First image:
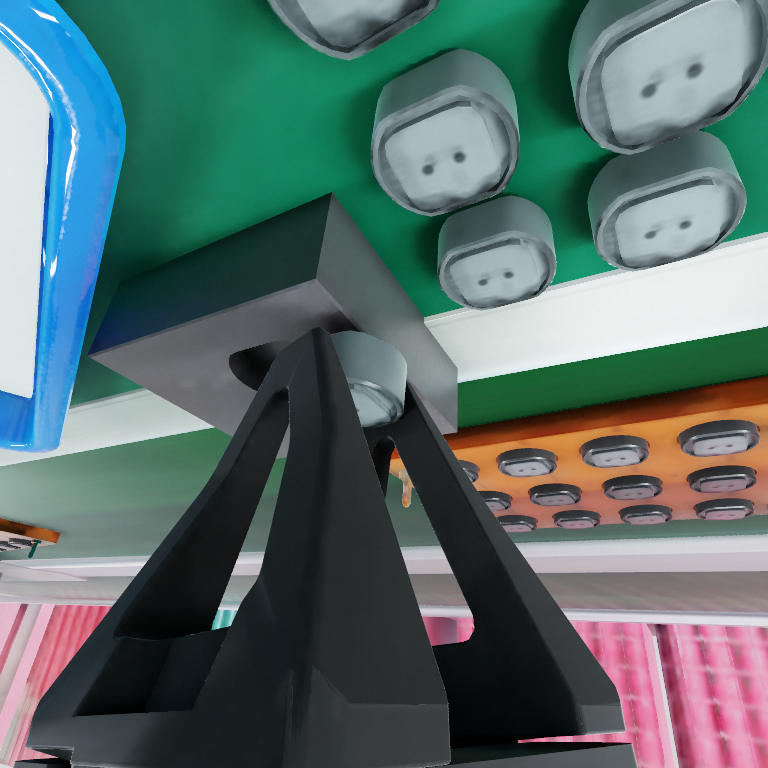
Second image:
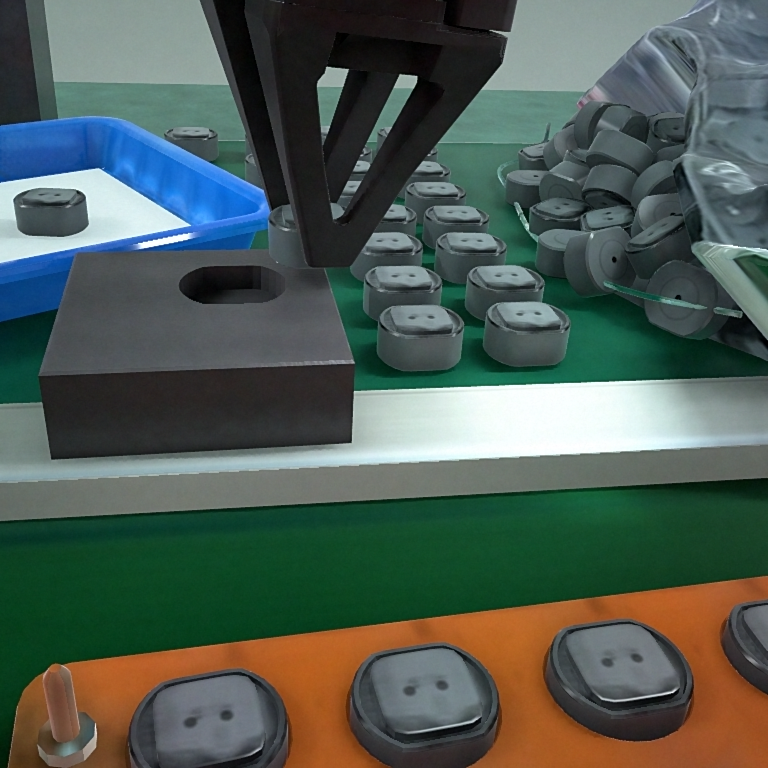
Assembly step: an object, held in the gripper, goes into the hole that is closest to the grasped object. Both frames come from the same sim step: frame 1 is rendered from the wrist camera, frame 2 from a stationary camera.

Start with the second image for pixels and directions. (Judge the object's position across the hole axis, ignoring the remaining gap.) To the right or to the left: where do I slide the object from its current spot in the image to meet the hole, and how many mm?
To the left, 24.9 mm

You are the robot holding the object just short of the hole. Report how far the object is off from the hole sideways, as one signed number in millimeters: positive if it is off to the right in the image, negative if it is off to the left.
+24.9 mm

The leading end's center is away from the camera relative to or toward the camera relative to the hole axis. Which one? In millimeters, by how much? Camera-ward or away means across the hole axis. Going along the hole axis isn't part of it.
9.1 mm away

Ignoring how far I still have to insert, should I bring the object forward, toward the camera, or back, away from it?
I should bring it forward.

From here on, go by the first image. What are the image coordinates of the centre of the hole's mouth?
[288, 373]

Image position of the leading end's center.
[349, 360]

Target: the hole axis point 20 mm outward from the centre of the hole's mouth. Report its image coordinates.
[275, 439]

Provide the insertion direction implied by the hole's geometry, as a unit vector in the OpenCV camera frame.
[0.08, -0.86, 0.50]

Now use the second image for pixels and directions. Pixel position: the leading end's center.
[313, 255]

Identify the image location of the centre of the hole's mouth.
[233, 283]

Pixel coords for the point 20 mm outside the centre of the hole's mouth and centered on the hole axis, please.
[231, 221]

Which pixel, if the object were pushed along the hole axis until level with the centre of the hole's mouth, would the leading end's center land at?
[313, 272]

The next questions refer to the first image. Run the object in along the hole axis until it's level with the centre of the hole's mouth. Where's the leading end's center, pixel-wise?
[352, 340]
